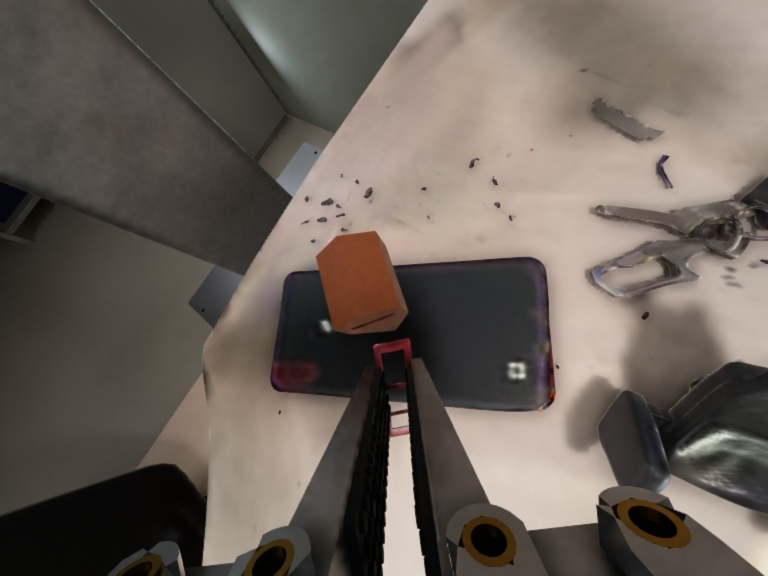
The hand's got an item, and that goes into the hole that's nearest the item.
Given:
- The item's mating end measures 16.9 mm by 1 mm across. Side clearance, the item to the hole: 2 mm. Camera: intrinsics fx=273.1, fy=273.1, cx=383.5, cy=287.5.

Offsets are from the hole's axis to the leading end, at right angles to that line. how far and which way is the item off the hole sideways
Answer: 5.2 mm right

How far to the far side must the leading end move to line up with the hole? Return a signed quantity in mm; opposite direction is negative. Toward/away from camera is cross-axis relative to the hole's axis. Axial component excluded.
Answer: 2.9

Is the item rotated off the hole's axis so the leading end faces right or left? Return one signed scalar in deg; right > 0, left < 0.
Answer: 6

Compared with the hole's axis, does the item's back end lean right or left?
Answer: Left

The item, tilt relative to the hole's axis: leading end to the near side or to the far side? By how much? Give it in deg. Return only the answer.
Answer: Near side, 14 deg

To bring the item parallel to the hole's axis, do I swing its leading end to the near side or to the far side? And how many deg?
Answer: Far side, 14 deg

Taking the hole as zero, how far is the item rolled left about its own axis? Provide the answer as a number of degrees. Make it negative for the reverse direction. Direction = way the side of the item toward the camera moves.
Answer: -6

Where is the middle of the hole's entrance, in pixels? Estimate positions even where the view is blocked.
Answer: (373, 321)

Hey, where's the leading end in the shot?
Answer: (391, 341)

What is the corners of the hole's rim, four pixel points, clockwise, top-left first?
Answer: (350, 328), (392, 313), (395, 314), (354, 329)

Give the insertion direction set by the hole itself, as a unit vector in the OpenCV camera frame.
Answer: [-0.29, -0.90, 0.32]

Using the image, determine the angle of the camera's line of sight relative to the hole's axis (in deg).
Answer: 77 deg

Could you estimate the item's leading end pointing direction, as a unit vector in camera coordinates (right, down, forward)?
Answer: [-0.18, -0.98, 0.09]

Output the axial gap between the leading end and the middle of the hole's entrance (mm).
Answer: 11.2 mm

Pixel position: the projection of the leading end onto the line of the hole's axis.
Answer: (380, 345)

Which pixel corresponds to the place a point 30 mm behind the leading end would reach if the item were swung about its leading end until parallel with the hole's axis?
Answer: (413, 413)

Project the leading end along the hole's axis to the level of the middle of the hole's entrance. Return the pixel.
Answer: (383, 316)
